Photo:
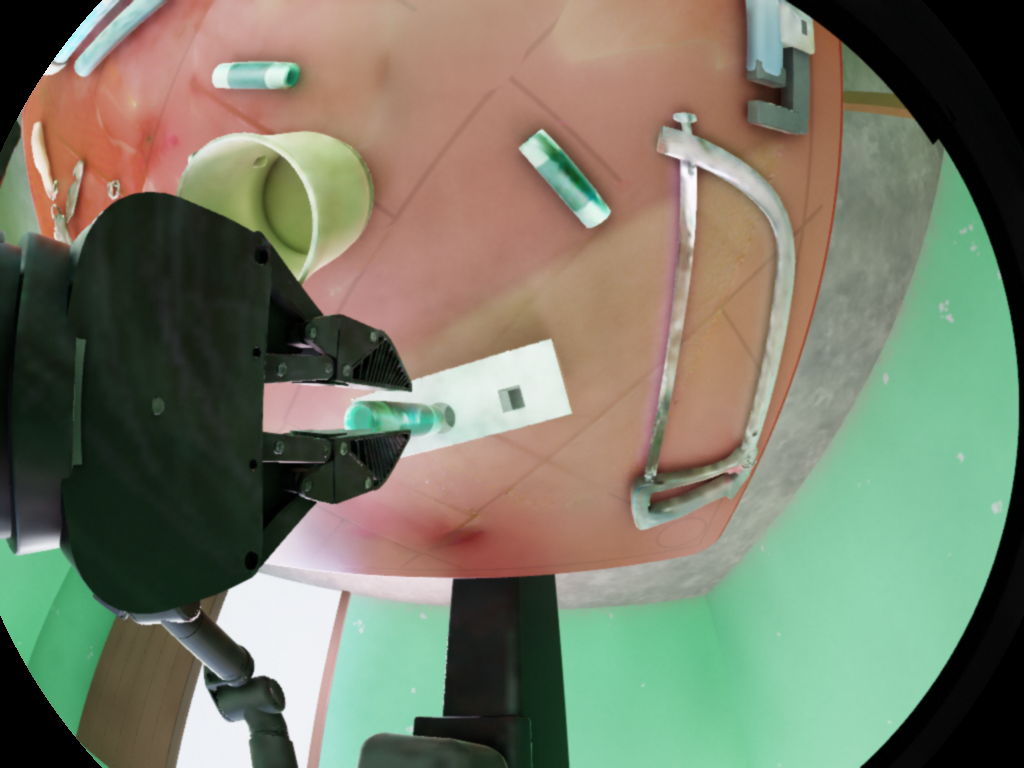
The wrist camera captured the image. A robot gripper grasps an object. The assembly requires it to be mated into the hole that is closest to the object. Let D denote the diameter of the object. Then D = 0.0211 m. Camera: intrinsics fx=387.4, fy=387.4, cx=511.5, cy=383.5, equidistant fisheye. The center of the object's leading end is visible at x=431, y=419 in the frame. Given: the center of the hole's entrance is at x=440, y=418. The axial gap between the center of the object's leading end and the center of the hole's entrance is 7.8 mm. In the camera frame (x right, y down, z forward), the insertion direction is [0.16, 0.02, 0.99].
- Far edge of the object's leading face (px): x=418, y=421
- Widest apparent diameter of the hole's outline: 32 px
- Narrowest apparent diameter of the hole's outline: 29 px
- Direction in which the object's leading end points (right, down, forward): [0.16, 0.07, 0.99]
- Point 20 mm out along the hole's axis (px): x=429, y=419
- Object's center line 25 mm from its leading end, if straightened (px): x=416, y=422
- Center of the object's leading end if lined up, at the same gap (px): x=436, y=418
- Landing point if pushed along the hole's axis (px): x=435, y=418

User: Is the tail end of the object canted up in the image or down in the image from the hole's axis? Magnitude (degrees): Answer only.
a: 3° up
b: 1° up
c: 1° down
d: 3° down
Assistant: a

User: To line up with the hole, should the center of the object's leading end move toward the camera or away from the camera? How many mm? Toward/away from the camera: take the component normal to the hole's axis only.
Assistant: 4 mm toward
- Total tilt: 3°
